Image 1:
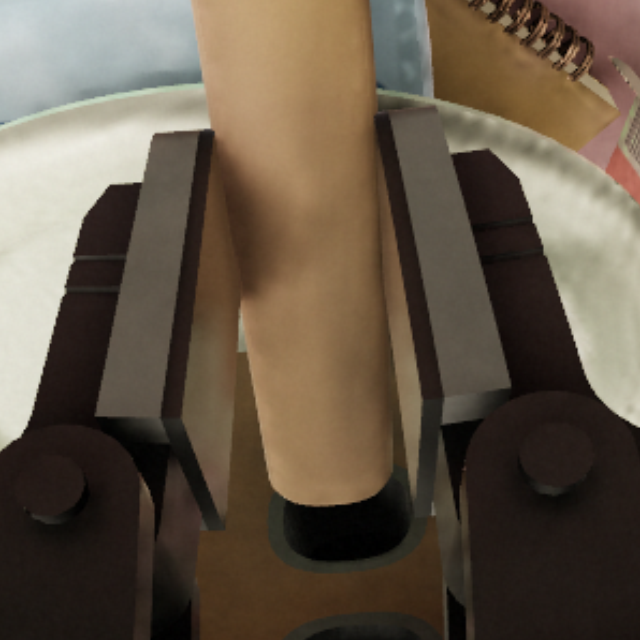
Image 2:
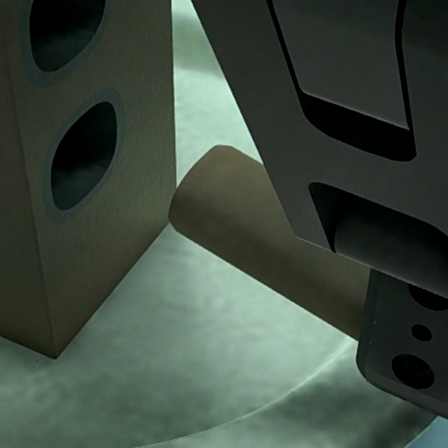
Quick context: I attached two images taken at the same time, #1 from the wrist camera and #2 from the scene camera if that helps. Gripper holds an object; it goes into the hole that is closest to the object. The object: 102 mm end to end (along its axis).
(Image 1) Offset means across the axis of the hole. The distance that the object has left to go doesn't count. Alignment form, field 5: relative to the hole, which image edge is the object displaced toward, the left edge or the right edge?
Left edge

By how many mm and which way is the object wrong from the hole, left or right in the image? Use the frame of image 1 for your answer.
0.7 mm left

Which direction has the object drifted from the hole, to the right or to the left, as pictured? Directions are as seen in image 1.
It has drifted to the left.

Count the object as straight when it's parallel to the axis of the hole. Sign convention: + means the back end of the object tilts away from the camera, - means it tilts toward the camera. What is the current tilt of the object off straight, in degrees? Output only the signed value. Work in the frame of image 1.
+11.0

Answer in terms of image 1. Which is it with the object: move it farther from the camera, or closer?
Move it farther from the camera, 2.2 mm.

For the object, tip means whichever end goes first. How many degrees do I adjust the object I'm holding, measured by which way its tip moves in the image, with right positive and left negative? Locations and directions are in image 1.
5.3°
